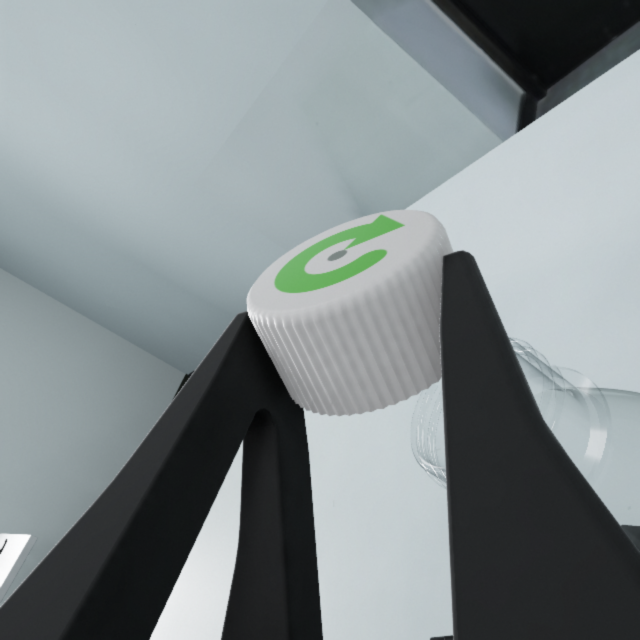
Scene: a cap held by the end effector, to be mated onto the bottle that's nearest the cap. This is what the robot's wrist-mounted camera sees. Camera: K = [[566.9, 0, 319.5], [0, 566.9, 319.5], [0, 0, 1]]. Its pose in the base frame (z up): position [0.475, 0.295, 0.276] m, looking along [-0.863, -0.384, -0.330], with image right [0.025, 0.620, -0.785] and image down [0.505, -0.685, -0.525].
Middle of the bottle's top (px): [463, 401]
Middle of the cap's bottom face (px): [378, 348]
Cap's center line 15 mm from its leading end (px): [342, 267]
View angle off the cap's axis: 61 degrees
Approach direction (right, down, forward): [0.78, 0.52, 0.33]
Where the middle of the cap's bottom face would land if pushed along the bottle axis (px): [469, 410]
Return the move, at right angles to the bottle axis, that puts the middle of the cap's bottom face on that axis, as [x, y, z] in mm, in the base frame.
[-3.0, -0.5, 0.0]
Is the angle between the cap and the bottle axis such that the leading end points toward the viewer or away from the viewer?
Away
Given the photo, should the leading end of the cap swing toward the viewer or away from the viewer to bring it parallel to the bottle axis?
Toward
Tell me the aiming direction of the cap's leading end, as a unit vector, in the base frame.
[0.07, -0.47, -0.88]
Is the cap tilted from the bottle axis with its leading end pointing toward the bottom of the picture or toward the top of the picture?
Down
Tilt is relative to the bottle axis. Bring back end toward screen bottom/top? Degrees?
Toward screen bottom, 28°
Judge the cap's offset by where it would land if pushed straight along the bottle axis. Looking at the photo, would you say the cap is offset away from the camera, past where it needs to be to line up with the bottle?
No
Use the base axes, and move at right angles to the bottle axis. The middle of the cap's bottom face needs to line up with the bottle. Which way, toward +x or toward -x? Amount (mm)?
-x, 3 mm
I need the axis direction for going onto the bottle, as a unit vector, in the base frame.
[0.00, 0.00, -1.00]
